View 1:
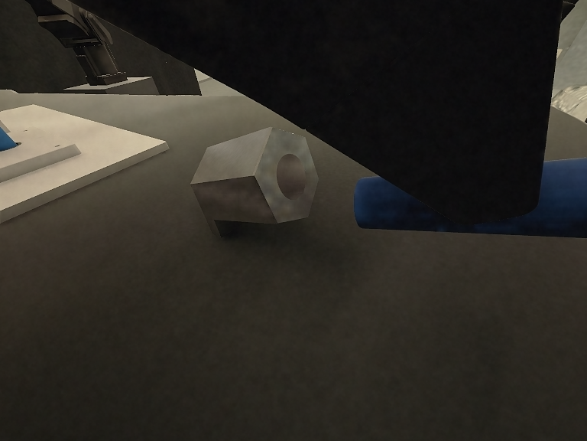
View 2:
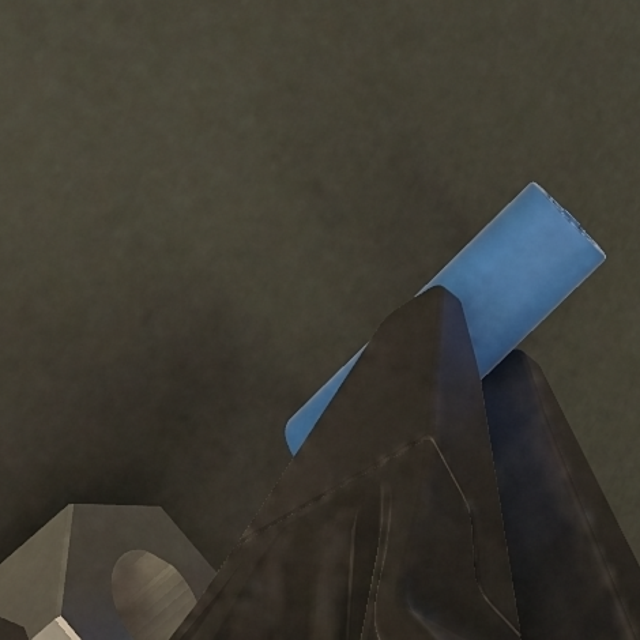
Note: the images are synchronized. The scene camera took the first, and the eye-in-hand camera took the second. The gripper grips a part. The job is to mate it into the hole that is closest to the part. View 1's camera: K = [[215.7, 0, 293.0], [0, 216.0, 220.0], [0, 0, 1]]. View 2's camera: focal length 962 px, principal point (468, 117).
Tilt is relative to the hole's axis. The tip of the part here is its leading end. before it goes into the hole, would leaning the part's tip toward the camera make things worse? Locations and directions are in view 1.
yes

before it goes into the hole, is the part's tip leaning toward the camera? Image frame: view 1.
yes

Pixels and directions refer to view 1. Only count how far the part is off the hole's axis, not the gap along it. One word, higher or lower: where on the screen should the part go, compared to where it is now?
higher

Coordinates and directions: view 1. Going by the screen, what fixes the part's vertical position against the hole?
Bring it higher

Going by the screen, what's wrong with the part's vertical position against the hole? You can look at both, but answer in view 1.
It's low
